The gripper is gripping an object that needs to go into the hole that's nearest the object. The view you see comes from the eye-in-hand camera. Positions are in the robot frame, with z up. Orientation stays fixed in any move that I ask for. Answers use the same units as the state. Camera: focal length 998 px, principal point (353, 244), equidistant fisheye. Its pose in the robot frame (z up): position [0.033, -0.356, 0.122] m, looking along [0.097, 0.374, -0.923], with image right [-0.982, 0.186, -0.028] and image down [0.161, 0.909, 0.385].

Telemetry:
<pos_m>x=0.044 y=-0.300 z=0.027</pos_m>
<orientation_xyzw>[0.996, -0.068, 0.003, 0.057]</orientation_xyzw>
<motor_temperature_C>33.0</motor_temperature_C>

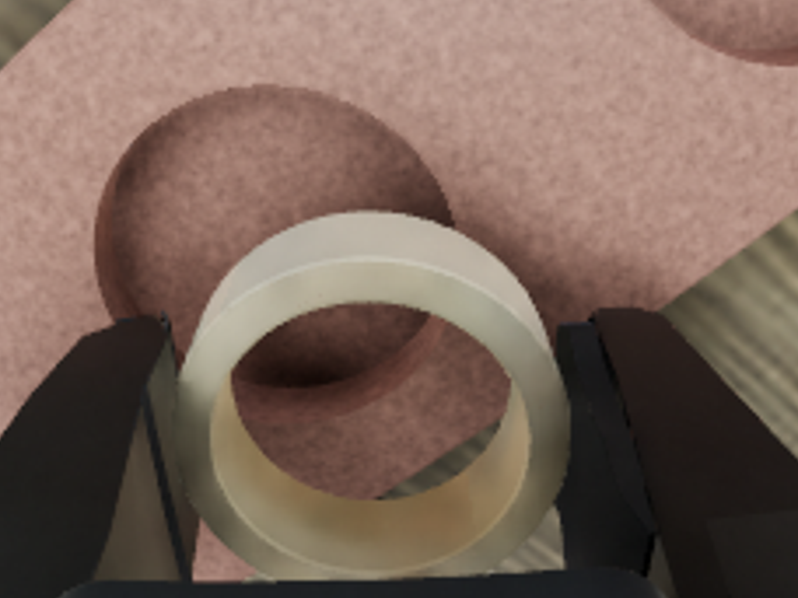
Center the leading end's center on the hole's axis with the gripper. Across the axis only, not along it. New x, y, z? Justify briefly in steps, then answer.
Now at x=0.044 y=-0.300 z=0.027
Move by x=0.010 y=-0.011 z=0.000
x: 0.044 + 0.010 = 0.054
y: -0.300 - 0.011 = -0.311
z: 0.027 + 0.000 = 0.027
So: x=0.054 y=-0.311 z=0.027

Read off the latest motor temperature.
33.0 C
